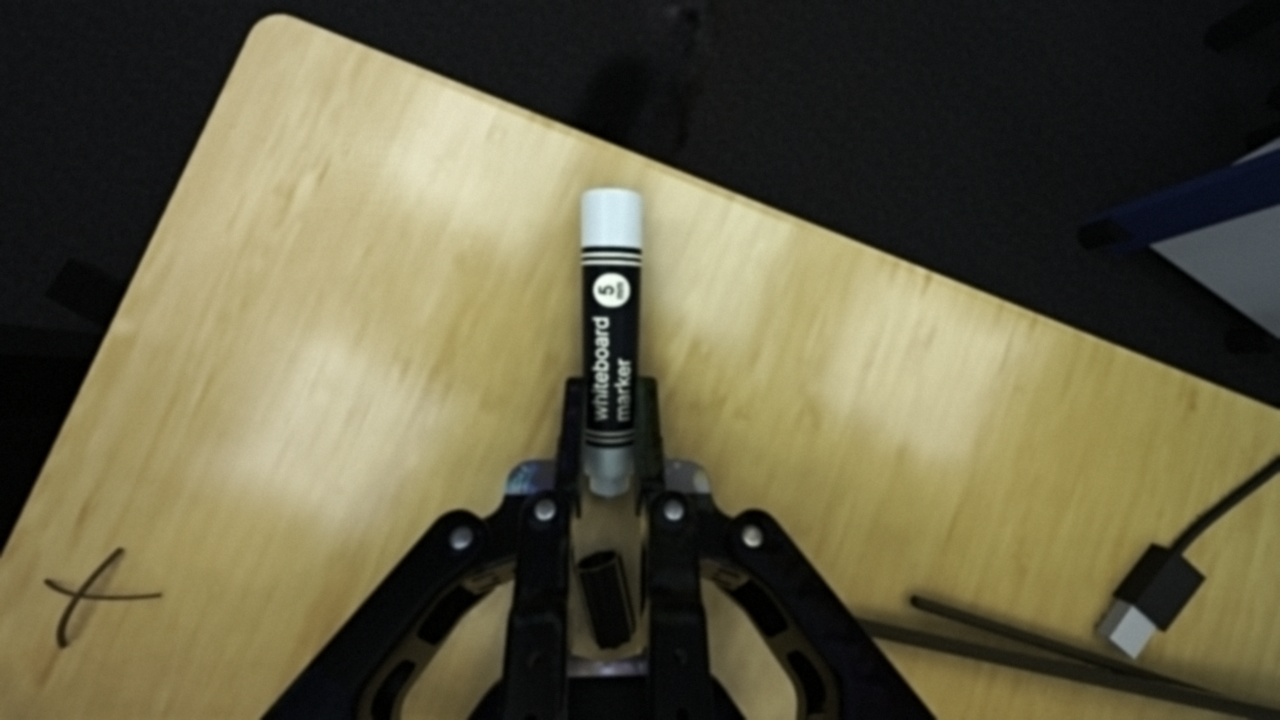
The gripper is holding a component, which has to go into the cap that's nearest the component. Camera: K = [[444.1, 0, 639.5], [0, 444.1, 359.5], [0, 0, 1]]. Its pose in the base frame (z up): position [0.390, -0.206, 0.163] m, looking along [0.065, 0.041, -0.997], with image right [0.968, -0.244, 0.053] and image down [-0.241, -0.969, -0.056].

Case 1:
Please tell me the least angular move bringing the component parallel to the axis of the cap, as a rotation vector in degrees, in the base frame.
[-12, 0, 14]

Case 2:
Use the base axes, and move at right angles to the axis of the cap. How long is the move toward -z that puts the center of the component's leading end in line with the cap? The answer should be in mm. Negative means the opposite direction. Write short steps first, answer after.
Move to the right ≈ -8.8 mm, along [0.99, 0.00, -0.10]
Move further from the camera ≈ 0.5 mm, along [-0.10, 0.00, -0.99]
z: -8.8 × -0.1 + 0.5 × -0.99 = 0.4 mm
Answer: -0.4

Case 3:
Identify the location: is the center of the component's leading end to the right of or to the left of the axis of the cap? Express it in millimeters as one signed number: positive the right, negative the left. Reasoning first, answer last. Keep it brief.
Leading end at (609, 499), cap at (596, 559)
Gap along the axis ≈ 18.4 mm
Pushed straight in, it lands at (622, 552)
Its miss has a component of 26.6 px to the right
Scale that way ≈ 3.02 px/mm
Offset = 26.6 / 3.02 = 8.8 mm
Answer: 8.8

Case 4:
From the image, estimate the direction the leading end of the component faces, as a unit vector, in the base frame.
[-0.25, -0.95, -0.20]

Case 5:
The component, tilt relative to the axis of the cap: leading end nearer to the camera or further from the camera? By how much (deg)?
13 degrees further

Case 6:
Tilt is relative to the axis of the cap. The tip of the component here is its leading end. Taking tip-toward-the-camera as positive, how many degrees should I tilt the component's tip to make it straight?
13 degrees

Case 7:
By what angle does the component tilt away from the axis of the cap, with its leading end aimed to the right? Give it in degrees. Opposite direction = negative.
-13

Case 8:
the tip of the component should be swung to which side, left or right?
right
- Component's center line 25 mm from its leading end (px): (610, 428)
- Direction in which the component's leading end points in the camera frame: [-0.02, 0.99, 0.15]
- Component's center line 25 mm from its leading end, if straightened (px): (591, 427)
